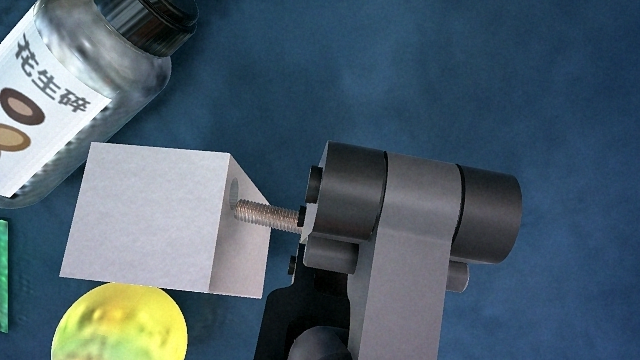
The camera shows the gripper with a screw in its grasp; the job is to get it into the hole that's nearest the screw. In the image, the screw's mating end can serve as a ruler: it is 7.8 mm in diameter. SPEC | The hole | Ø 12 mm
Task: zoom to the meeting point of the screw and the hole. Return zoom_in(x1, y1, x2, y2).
zoom_in(190, 130, 300, 240)
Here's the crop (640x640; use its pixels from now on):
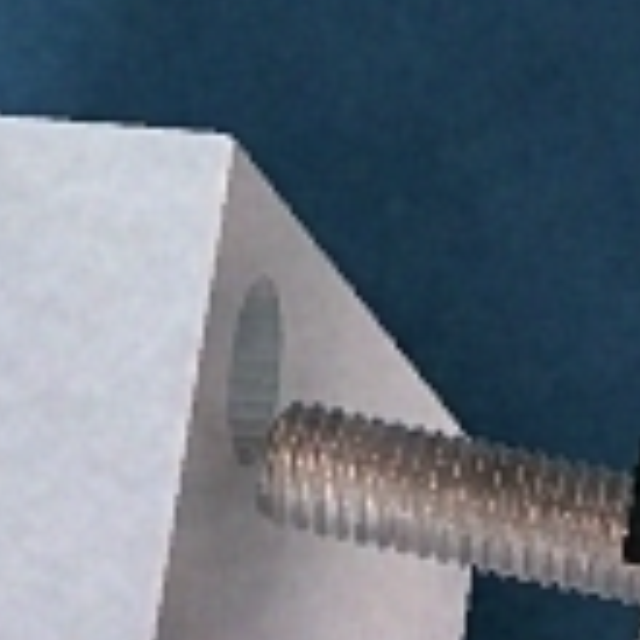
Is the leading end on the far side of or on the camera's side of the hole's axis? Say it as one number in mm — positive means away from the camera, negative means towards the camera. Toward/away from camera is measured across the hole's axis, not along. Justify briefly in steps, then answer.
Leading end at (271, 459), hole at (256, 370)
Gap along the axis ≈ 3.0 mm
Pushed straight in, it lands at (222, 454)
Its miss has a component of 24.7 px towards the camera
Scale that way ≈ 4.42 px/mm
Offset = 24.7 / 4.42 = 5.6 mm
Answer: -5.6
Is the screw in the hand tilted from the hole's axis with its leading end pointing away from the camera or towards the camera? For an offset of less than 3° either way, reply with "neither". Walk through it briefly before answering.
If it were straight, the screw would be seen about 75° from end-on
It's seen about 80° from end-on
Its rear end leans 80 - 75 = 5° away from the camera, so its leading end points towards the camera
Answer: Towards
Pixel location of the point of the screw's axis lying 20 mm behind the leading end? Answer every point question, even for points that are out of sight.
(596, 530)
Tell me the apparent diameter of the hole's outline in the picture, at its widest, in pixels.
193 px
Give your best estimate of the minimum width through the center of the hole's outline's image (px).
51 px
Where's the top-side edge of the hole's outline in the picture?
(265, 274)
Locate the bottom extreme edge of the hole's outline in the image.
(246, 467)
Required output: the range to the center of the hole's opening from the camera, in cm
17.4 cm
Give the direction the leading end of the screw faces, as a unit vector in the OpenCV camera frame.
[-0.98, -0.21, 0.02]
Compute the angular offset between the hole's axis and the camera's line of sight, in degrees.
75°
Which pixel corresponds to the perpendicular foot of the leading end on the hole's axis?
(302, 375)
